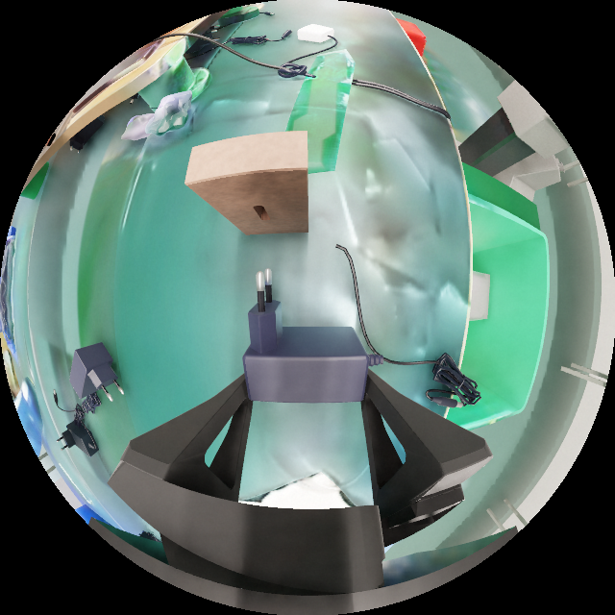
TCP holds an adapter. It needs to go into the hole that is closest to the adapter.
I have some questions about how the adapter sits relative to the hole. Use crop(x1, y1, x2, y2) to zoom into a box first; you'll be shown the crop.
crop(100, 140, 400, 440)
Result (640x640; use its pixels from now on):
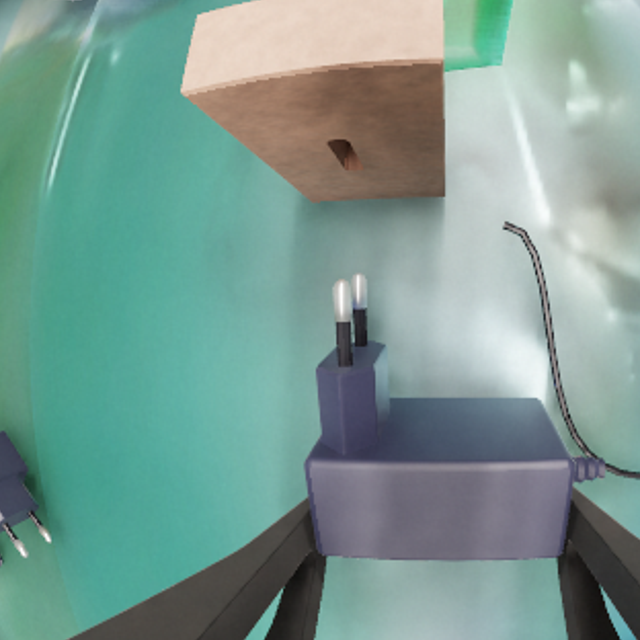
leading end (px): [350, 276]
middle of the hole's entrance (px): [346, 156]
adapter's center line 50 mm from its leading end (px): [361, 467]
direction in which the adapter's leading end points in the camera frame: [0.00, -0.97, -0.26]
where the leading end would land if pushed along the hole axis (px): [353, 150]
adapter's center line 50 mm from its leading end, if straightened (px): [356, 481]

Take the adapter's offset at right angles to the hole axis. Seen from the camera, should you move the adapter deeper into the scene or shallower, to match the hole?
Deeper

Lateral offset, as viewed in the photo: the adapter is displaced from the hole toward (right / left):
Right

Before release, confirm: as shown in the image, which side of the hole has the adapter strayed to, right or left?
Right

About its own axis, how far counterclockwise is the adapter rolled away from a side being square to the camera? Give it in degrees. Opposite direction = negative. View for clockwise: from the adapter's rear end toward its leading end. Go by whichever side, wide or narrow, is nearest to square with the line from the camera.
12.4

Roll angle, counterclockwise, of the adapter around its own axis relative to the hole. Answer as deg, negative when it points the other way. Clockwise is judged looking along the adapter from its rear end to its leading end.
0.3

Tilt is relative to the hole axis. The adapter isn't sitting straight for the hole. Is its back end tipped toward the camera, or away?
Away

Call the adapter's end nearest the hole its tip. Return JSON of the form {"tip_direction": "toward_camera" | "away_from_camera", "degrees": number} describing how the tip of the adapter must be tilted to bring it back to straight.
{"tip_direction": "away_from_camera", "degrees": 9.9}
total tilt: 10.1°
